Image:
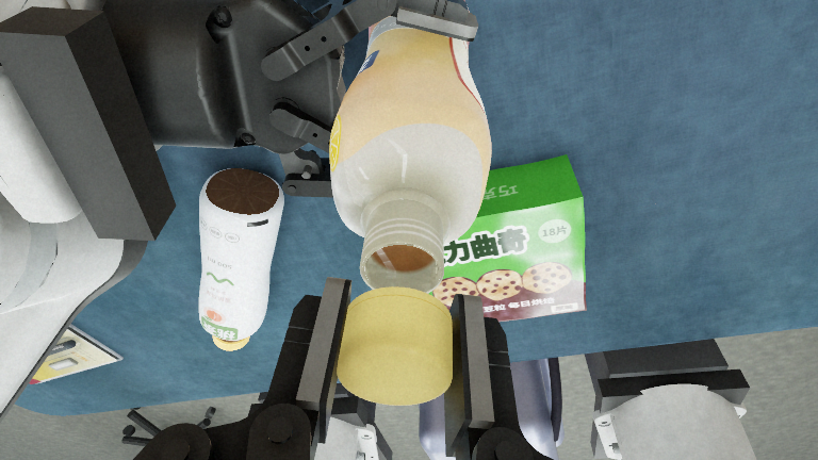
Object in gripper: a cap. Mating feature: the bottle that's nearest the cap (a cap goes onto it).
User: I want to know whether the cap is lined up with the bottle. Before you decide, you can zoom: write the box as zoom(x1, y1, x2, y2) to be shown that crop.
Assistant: zoom(320, 170, 540, 390)
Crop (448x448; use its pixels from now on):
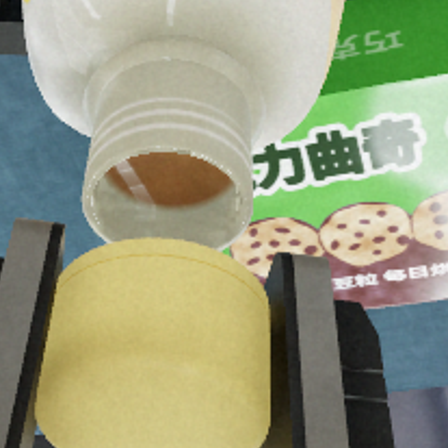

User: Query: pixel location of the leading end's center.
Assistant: (160, 306)

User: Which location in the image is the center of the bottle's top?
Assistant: (167, 207)

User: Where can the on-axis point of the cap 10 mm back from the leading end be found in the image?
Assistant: (155, 368)

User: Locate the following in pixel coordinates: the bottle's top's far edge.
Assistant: (163, 262)

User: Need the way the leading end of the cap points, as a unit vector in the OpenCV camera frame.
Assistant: [0.05, -0.68, 0.73]

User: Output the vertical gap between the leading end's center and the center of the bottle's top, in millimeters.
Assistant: 14.4

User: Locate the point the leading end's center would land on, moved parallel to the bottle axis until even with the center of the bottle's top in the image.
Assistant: (166, 229)

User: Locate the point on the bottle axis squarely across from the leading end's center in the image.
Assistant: (161, 285)

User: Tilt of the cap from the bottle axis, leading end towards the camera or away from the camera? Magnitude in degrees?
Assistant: 0°

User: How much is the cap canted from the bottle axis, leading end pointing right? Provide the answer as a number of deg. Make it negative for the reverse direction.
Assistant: 0

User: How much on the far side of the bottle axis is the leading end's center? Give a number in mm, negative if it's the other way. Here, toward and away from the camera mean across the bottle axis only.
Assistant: 5.0

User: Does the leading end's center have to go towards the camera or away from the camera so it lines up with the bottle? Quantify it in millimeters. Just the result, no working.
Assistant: 5.0 mm towards
